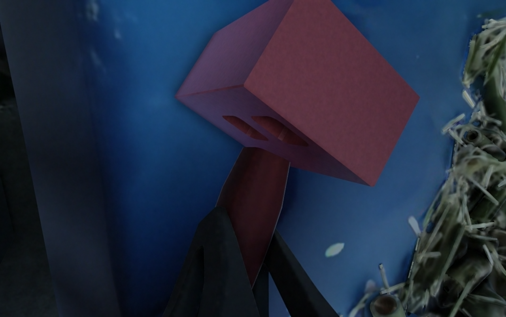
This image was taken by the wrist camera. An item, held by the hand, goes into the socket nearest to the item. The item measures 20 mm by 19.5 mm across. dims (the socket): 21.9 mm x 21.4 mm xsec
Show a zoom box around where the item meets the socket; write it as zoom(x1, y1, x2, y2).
zoom(190, 100, 370, 280)
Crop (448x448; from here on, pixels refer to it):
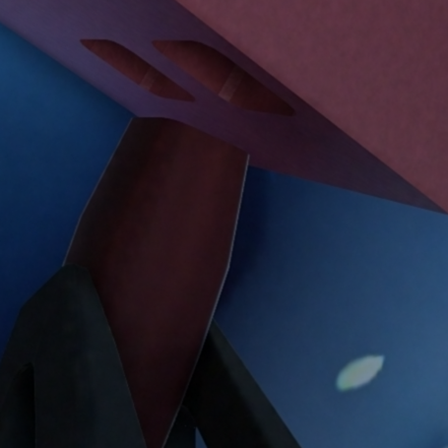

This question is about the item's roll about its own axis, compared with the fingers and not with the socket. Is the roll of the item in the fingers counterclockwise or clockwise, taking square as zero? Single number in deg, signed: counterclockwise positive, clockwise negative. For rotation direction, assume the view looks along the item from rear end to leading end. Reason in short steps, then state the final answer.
Across its leading end, its midline runs from [146, 116] to [230, 154]
Square in the fingers, that would run from [147, 116] to [229, 154]
So it's rolled about 1° counterclockwise
Answer: 1

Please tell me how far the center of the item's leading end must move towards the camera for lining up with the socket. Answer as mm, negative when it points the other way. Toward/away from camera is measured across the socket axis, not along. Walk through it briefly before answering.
Leading end at [189, 136], socket at [222, 77]
Gap along the axis ≈ 11.3 mm
Pushed straight in, it lands at [224, 75]
Its miss has a component of 3.7 px towards the camera
Scale that way ≈ 1.53 px/mm
Offset = 3.7 / 1.53 = 2.4 mm
Answer: -2.4

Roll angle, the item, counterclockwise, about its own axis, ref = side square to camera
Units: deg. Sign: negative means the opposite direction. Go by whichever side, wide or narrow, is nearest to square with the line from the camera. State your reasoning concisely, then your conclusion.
Across its leading end, its midline runs from [146, 116] to [230, 154]
Square to the camera, that would run from [140, 119] to [239, 153]
So it's rolled about 29° clockwise
Answer: -29

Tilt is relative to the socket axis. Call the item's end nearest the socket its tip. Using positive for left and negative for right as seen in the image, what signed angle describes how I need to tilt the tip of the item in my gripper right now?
-11°

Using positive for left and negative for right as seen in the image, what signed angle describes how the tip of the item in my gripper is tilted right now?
11°
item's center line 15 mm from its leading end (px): [158, 227]
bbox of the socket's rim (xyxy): [142, 39, 307, 118]
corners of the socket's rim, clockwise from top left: [142, 39], [206, 40], [307, 118], [235, 108]
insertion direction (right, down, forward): [0.50, -0.86, 0.14]
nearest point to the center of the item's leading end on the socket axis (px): [187, 138]
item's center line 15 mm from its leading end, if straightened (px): [141, 219]
